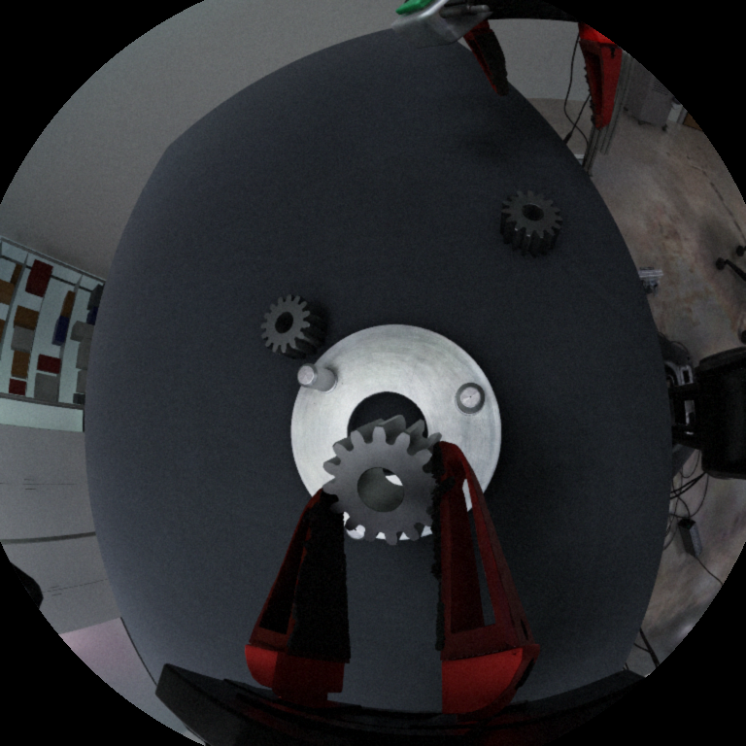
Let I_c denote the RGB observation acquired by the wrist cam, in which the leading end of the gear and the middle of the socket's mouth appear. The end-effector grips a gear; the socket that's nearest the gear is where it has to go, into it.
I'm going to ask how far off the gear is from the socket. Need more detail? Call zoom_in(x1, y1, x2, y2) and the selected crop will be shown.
zoom_in(250, 290, 520, 560)
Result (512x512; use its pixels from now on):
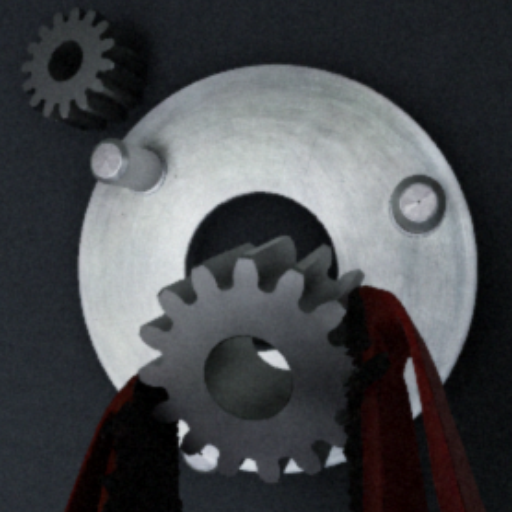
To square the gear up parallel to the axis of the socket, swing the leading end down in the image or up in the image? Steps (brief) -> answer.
Leading end at (286, 335)
20 mm back along its center line: (256, 368)
If it were straight, that would be at (260, 353)
The difference has a component of 15.7 px down in the image
At about 5.5 px/mm, that's 15.7 / 5.5 = 2.9 mm
Its tail end leans asin(2.9 / 20) = 8° that way, so its leading end points up in the image
=> down
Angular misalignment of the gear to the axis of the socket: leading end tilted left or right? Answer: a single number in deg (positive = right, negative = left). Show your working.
Leading end at (286, 335)
20 mm back along its center line: (256, 368)
If it were straight, that would be at (260, 353)
The difference has a component of 3.7 px left
At about 5.55 px/mm, that's 3.7 / 5.55 = 0.7 mm
Its tail end leans asin(0.7 / 20) = 2° that way, so its leading end points right
=> 2
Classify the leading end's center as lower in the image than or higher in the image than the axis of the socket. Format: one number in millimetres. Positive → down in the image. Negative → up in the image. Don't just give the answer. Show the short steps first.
Leading end at (286, 335), socket at (257, 272)
Gap along the axis ≈ 55.1 mm
Pushed straight in, it lands at (326, 306)
Its miss has a component of 33.9 px down in the image
Scale that way ≈ 3.16 px/mm
Offset = 33.9 / 3.16 = 10.7 mm
=> 10.7
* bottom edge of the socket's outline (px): (257, 350)
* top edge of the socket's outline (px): (257, 192)
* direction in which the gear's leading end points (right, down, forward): [0.35, 0.02, 0.94]
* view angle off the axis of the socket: 16°
